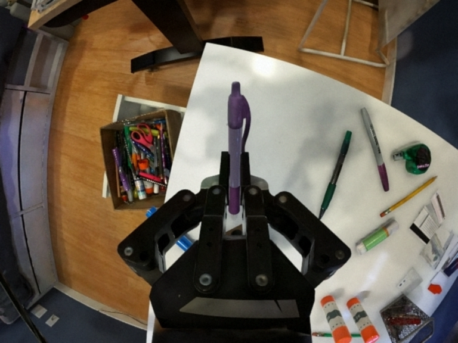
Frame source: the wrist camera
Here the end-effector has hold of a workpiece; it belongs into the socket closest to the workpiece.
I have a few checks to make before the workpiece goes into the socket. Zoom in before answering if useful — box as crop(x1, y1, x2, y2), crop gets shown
crop(180, 170, 280, 270)
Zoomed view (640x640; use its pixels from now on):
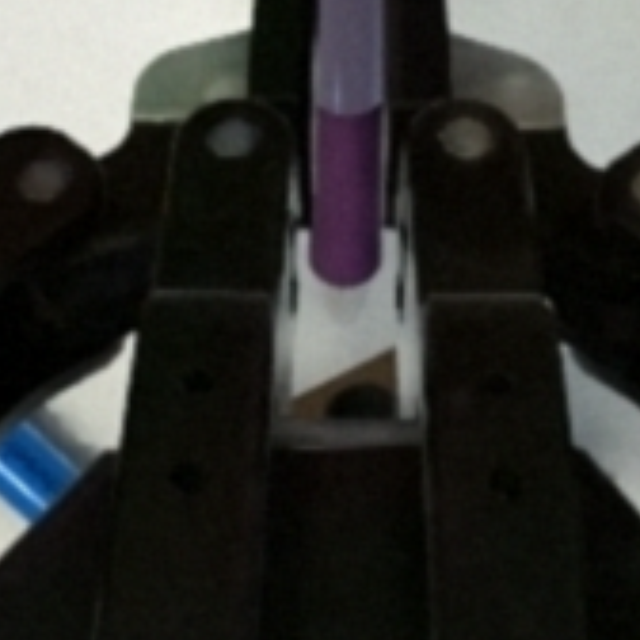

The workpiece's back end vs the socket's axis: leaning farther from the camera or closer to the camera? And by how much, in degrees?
Closer, 8 deg

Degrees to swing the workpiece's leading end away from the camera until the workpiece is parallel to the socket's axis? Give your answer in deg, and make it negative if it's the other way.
-8

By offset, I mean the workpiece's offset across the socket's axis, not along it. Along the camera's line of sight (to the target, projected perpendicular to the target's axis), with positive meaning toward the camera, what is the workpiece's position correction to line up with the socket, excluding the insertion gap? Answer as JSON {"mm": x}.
{"mm": -2.6}

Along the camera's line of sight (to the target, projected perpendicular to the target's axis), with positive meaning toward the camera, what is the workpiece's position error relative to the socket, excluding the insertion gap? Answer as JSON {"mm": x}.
{"mm": 2.6}
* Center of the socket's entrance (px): (362, 410)
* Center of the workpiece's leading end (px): (343, 316)
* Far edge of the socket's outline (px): (358, 385)
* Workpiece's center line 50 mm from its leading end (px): (347, 104)
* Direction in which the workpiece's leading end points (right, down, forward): [0.01, 0.75, 0.67]
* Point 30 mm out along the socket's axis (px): (346, 298)
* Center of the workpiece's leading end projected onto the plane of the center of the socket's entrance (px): (359, 422)
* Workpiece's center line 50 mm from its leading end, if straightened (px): (309, 76)
